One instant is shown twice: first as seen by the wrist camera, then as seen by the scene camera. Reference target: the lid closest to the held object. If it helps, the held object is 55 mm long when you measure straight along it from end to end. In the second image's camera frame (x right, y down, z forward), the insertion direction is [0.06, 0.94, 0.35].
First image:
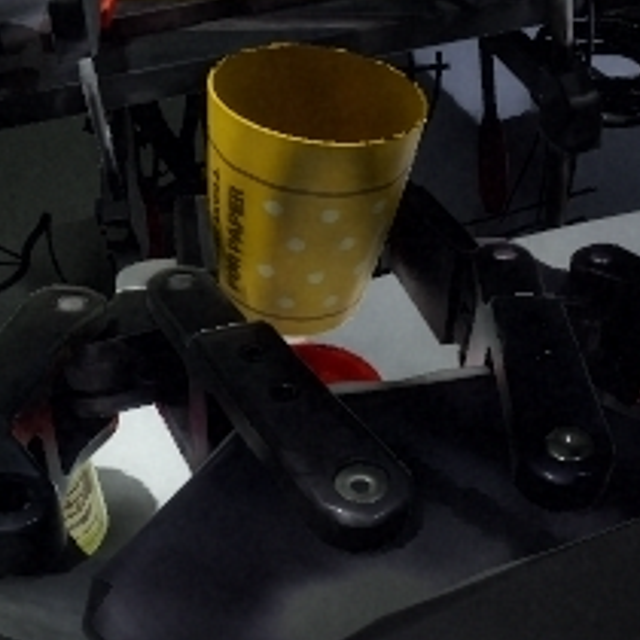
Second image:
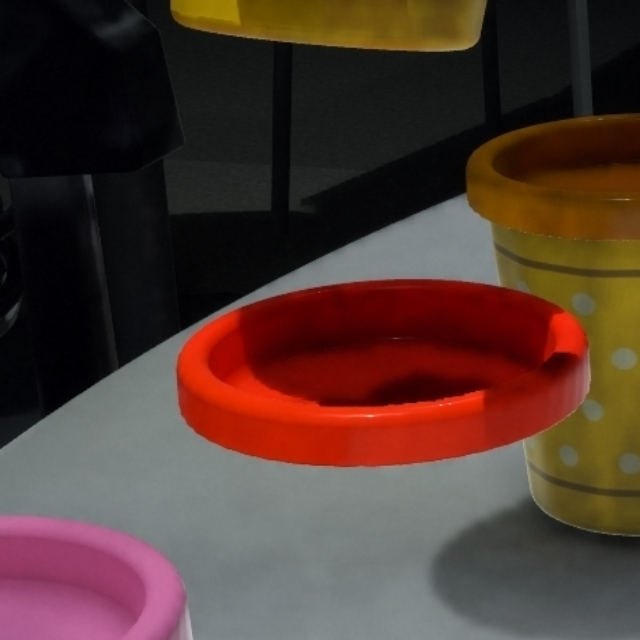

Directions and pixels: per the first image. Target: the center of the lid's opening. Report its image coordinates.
x=296, y=405
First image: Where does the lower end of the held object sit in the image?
x=287, y=288
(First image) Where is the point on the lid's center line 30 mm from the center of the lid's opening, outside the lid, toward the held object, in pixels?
x=286, y=327
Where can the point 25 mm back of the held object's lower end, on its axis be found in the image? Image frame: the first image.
x=301, y=206
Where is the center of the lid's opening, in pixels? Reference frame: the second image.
x=382, y=342
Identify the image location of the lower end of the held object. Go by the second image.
x=324, y=37
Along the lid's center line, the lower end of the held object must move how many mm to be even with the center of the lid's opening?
38 mm
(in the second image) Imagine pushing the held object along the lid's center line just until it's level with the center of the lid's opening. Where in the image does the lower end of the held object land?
x=348, y=333
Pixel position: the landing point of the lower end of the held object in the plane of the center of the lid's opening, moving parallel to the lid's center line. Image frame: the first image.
x=299, y=389
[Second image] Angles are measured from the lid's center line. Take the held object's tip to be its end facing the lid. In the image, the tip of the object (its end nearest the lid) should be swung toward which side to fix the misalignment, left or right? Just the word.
right
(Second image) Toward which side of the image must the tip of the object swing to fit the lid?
Right
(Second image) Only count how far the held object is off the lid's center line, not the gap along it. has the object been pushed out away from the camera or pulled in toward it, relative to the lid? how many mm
pushed out away from the camera, 4 mm
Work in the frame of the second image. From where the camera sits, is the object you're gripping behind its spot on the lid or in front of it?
Behind
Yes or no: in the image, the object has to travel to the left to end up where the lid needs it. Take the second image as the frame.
No
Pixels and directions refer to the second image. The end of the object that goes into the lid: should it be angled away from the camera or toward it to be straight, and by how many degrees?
Away from the camera, 9°
